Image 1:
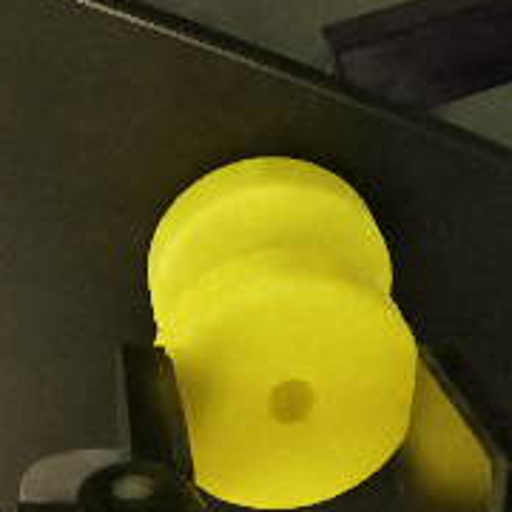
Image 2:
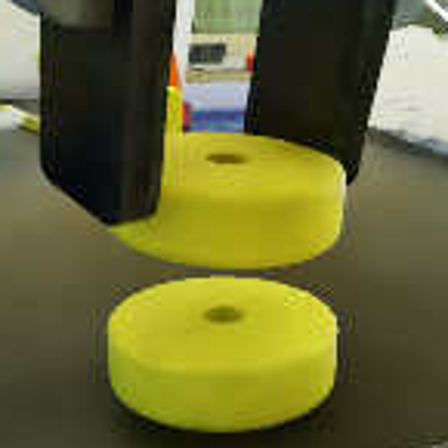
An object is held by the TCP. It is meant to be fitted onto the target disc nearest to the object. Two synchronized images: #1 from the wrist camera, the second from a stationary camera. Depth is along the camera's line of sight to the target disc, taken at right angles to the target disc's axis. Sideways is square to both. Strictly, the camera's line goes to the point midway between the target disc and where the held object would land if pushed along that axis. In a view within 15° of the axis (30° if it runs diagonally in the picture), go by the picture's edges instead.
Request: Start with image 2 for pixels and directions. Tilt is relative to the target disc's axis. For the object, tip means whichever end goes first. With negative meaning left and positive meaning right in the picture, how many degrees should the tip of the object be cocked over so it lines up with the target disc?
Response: 2.9°

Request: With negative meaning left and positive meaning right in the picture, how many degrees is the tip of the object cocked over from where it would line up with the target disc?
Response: -2.9°

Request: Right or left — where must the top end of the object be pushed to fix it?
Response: It must be pushed to the left.

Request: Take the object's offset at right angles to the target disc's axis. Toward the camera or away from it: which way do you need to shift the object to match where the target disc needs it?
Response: Toward

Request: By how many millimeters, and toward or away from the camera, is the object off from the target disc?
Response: 2.9 mm away from the camera.

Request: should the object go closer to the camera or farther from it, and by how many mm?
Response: closer to the camera, 2.9 mm

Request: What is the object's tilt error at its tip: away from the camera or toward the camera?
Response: The tip is off by 3.5° away from the camera.
